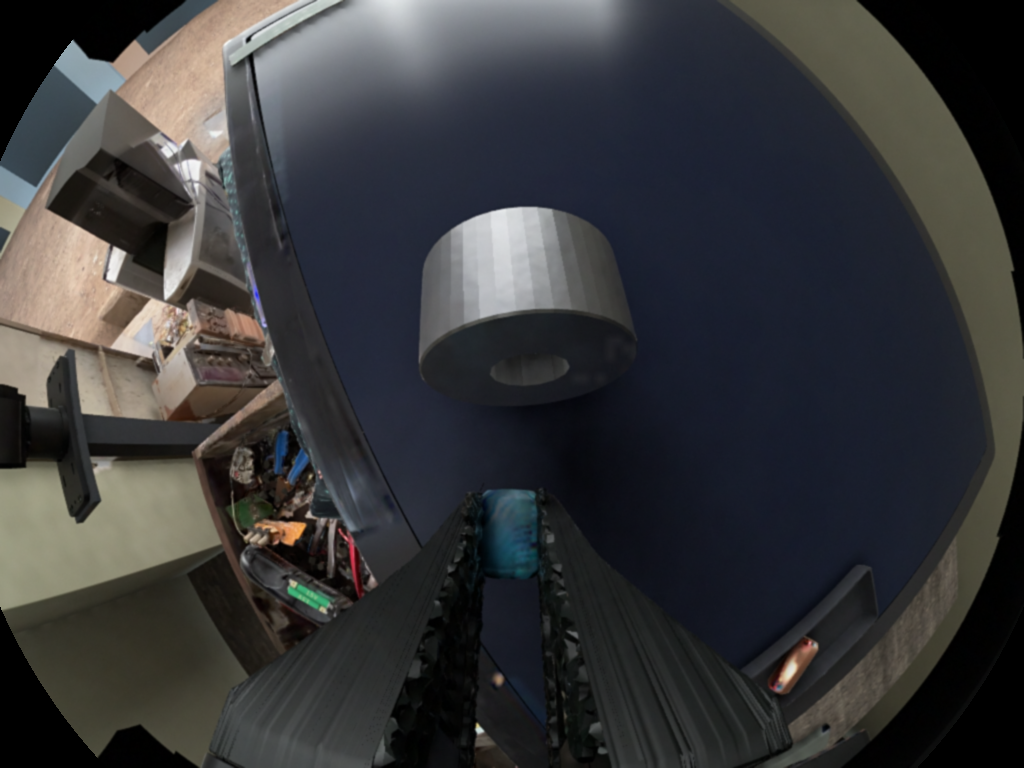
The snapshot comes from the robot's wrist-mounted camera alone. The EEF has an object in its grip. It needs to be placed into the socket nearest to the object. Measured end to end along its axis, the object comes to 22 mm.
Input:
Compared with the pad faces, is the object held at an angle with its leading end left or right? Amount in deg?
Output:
Right, 1°
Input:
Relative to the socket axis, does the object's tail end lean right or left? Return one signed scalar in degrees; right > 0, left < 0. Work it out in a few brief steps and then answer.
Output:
Leading end at [510, 491]
20 mm back along its center line: [509, 568]
If it were straight, that would be at [516, 568]
The difference has a component of 7.2 px left
At about 3.99 px/mm, that's 7.2 / 3.99 = 1.8 mm
Its tail end leans asin(1.8 / 20) = 5° that way, so its leading end points right
=> -5
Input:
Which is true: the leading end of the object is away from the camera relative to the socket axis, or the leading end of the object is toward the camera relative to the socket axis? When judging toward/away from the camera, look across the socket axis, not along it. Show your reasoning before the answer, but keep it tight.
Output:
Leading end at [510, 491], socket at [529, 370]
Gap along the axis ≈ 30.0 mm
Pushed straight in, it lands at [502, 383]
Its miss has a component of 10.3 px away from the camera
Scale that way ≈ 1.43 px/mm
Offset = 10.3 / 1.43 = 7.2 mm
=> Away
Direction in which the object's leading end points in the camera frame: [0.01, -0.93, 0.37]
